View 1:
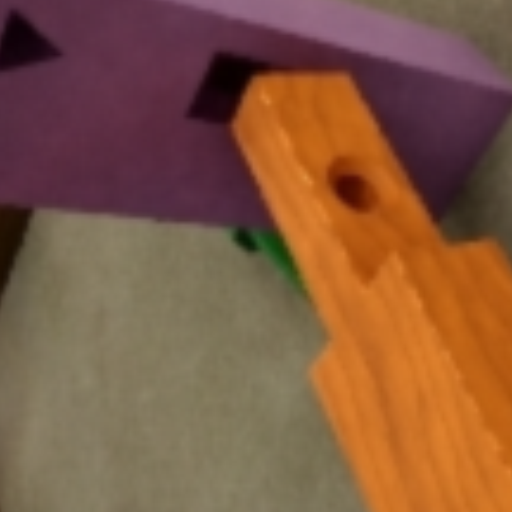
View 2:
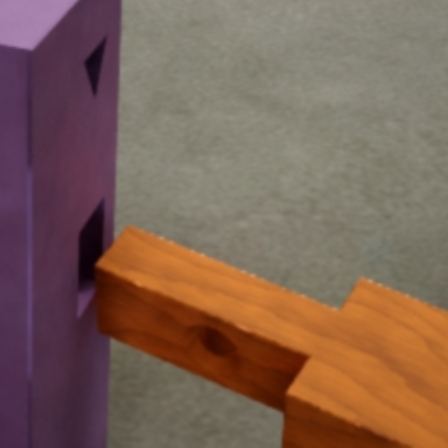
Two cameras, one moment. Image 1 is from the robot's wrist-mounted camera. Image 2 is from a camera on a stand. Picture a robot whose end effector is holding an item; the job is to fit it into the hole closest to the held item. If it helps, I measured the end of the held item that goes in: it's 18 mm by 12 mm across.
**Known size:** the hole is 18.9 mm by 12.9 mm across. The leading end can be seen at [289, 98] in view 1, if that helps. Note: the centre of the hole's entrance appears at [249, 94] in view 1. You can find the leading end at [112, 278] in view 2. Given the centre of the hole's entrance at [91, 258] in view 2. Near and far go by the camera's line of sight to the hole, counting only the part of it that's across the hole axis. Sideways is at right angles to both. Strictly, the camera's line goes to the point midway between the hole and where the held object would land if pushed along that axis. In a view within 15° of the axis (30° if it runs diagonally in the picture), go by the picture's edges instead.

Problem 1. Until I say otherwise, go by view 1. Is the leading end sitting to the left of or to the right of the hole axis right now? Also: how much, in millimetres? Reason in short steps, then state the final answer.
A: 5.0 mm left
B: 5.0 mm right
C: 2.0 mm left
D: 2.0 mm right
Leading end at [289, 98], hole at [249, 94]
Gap along the axis ≈ 3.3 mm
Pushed straight in, it lands at [281, 87]
Its miss has a component of 30.0 px to the right
Scale that way ≈ 5.96 px/mm
Offset = 30.0 / 5.96 = 5.0 mm
Final answer: B
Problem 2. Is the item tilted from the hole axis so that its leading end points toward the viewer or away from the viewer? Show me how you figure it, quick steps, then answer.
If it were straight, the item would be seen about 44° from end-on
It's seen about 53° from end-on
Its tail end leans 53 - 44 = 9° away from the viewer, so its leading end points toward the viewer
Final answer: toward
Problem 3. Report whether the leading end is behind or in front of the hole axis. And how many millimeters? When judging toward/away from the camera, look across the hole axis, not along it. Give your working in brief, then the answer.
View 1: leading end at [289, 98], hole at [249, 94]
View 2: leading end at [112, 278], hole at [91, 258]
Let g be the gap along the axis, d the offset away from view 1's camera, and s the offset to the right in view 1
s ≈ 5.0 mm
In view 1 it looks 4.4 mm out along the axis: 0.67 g + 0.74 d - 0.02 s = 4.4
In view 2 it looks 4.6 mm out along the axis: 0.96 g + 0.01 d + 0.27 s = 4.6
Solving: g = 3.4 mm, d = 3.0 mm
Final answer: 3.0 mm behind
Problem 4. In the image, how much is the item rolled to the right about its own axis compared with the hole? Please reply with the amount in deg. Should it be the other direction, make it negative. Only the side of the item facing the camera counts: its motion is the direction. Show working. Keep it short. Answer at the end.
Across its leading end, its midline runs from [241, 99] to [334, 97]
Matched to the hole, that would run from [246, 91] to [329, 105]
So it's rolled about 12° to the left
Final answer: -12
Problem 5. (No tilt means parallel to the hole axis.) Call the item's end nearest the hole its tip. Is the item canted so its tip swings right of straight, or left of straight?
Right
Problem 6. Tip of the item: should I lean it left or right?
Left.
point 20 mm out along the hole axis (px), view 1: [299, 166]
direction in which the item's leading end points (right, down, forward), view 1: [-0.40, -0.76, 0.52]
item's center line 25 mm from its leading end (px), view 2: [233, 329]
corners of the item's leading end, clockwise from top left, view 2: [128, 223], [130, 290], [96, 332], [93, 265]
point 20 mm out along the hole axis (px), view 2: [197, 281]
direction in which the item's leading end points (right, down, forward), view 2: [-0.88, -0.34, 0.32]
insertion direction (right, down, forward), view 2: [-0.96, -0.20, 0.19]
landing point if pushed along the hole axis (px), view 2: [95, 274]
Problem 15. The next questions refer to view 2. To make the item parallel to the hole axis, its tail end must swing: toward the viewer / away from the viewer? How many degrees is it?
7° away
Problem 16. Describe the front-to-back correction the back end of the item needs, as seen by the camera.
Leaning away from the camera
